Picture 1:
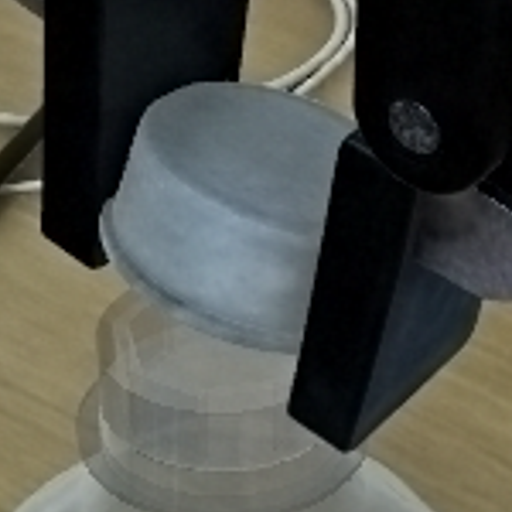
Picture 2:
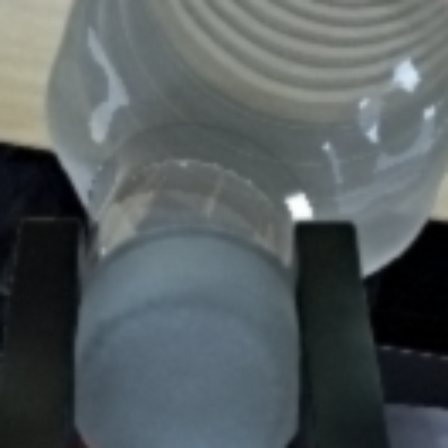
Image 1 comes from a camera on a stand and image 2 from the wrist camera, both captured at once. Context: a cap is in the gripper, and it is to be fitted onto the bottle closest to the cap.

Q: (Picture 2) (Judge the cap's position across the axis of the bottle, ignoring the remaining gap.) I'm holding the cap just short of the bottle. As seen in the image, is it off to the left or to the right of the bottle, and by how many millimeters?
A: To the right, 3.5 mm
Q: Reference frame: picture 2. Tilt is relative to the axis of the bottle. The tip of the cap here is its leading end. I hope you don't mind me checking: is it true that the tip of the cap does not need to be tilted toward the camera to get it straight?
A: No
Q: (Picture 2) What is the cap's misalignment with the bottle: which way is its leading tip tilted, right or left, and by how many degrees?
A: Left, 10 degrees
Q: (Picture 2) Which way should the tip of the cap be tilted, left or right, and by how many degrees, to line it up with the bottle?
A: Right, 10 degrees
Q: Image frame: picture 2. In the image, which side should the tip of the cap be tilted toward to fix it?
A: Right
